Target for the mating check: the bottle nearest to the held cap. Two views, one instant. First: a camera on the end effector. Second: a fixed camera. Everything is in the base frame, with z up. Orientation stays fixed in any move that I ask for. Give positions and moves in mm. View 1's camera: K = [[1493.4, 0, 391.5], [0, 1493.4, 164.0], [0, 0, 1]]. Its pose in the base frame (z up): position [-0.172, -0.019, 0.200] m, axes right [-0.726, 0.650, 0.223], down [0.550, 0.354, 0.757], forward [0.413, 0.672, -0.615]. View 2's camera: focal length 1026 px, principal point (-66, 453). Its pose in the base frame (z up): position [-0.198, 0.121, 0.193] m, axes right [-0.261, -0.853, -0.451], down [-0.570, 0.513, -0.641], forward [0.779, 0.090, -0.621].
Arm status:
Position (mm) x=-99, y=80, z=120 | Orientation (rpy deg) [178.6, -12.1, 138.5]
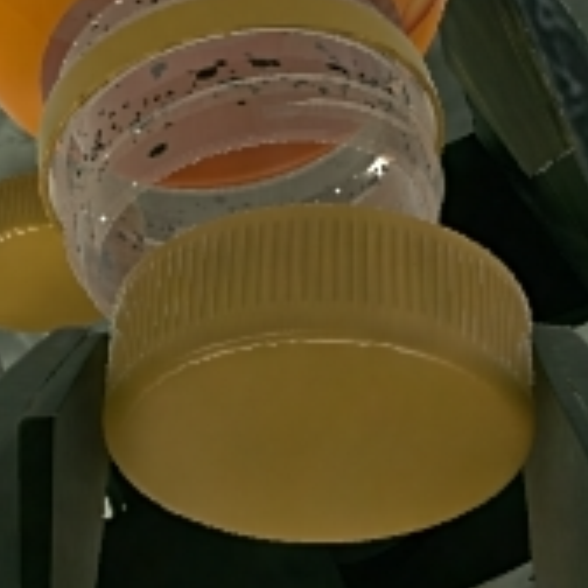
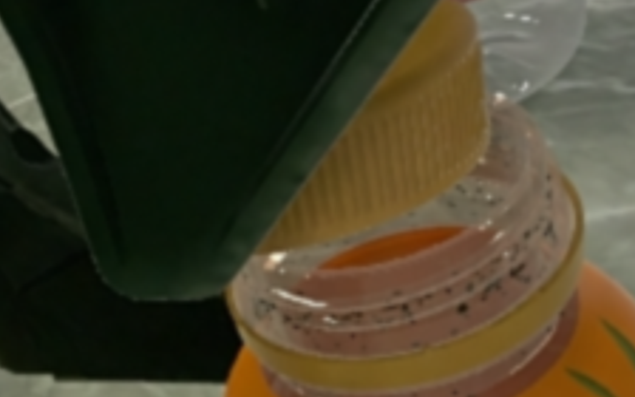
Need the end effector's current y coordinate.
80 mm
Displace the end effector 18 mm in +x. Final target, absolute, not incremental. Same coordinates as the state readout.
x=-81, y=80, z=120
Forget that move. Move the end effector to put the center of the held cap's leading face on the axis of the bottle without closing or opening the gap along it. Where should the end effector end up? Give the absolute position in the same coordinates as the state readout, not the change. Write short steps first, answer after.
Now at x=-99, y=80, z=120
Move by x=-2, y=-8, z=0
x: -99 - 2 = -101
y: 80 - 8 = 72
z: 120 + 0 = 120
Answer: x=-101, y=72, z=120
